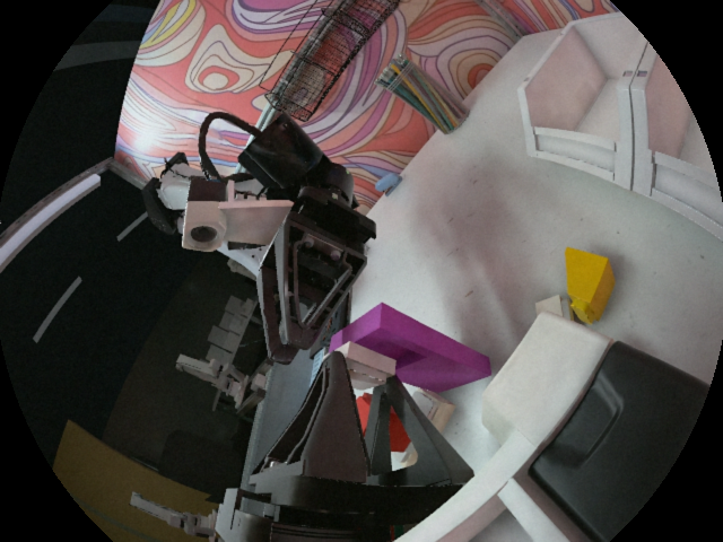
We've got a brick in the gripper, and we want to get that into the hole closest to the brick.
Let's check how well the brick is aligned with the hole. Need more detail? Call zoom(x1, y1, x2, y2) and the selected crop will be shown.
zoom(270, 230, 470, 430)
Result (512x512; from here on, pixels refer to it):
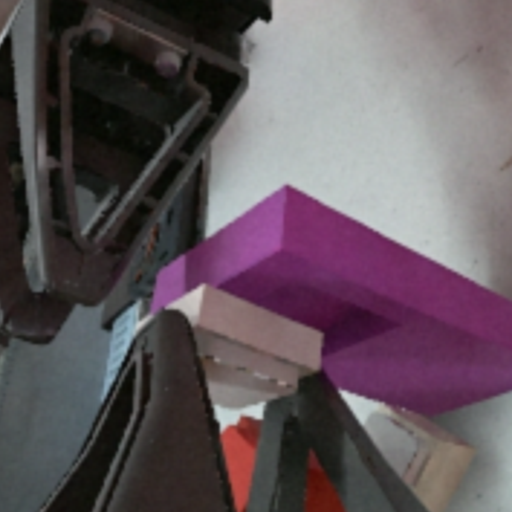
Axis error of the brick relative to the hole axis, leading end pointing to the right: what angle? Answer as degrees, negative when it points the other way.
2
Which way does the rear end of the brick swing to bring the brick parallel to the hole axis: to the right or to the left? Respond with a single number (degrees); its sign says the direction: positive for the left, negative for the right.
-2
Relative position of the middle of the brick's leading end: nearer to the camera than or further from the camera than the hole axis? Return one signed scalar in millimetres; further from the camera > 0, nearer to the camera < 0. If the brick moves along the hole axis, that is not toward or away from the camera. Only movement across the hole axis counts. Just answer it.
-4
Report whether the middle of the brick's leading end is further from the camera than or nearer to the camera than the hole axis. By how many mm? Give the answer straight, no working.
Nearer, 4 mm
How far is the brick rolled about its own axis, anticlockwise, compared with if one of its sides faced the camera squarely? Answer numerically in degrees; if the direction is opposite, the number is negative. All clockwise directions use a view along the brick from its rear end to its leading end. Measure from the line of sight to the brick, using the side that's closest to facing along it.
-30
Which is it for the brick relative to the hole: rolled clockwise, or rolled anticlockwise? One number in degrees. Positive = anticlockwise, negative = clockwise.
1
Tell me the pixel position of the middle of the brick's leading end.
[226, 329]
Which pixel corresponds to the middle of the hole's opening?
[305, 325]
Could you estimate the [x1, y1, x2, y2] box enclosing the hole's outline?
[210, 279, 403, 360]
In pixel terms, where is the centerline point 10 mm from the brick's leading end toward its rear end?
[220, 368]
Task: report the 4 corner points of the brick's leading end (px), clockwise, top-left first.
[136, 322], [204, 282], [323, 332], [243, 364]
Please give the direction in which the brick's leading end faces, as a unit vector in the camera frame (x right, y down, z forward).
[0.14, -0.71, 0.69]
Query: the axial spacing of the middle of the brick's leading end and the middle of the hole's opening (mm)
5 mm
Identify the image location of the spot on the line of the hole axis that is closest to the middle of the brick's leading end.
[304, 343]
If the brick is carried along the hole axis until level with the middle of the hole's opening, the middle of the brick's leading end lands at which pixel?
[229, 311]
